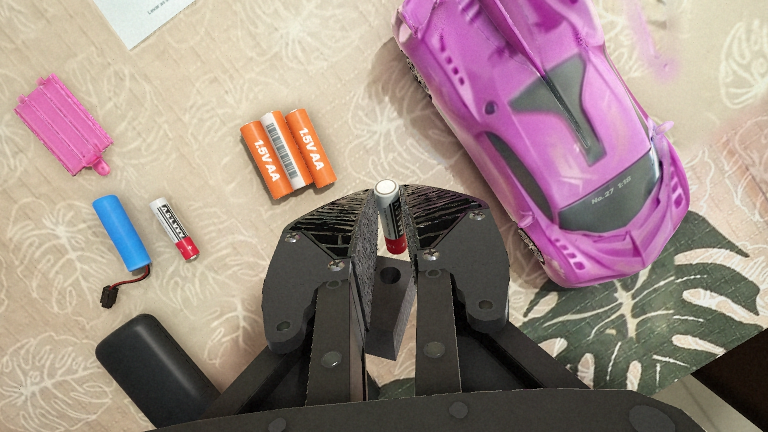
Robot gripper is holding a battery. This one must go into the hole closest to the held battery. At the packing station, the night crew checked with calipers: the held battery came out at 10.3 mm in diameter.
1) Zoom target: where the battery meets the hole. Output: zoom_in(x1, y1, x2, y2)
zoom_in(320, 150, 470, 300)
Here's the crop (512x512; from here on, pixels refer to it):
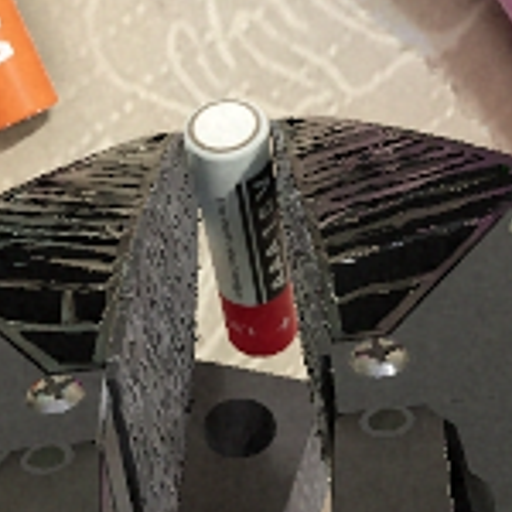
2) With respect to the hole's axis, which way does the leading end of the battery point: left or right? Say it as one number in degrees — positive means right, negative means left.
4
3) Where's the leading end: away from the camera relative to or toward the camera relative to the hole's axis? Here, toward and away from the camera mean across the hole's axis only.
Toward
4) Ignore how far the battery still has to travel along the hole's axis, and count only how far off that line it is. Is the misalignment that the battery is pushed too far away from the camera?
No
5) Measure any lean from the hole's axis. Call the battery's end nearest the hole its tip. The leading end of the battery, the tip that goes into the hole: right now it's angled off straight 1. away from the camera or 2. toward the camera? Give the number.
1
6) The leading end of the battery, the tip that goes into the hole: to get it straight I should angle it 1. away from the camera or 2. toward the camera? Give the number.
2
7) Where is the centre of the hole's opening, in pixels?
(239, 427)
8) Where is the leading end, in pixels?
(263, 334)
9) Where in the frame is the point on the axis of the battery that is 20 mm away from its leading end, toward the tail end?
(247, 249)
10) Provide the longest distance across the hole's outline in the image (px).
74
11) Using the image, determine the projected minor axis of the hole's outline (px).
60
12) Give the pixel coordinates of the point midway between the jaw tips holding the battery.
(233, 157)
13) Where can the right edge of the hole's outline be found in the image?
(276, 424)
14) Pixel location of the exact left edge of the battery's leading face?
(229, 338)
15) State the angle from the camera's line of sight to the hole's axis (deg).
37
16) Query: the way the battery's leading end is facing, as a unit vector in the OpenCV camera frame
[0.13, 0.63, 0.76]
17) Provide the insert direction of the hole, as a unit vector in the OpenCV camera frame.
[0.07, 0.71, 0.70]
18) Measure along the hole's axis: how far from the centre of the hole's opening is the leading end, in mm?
25.8 mm
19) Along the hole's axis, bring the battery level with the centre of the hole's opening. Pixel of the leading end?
(271, 441)
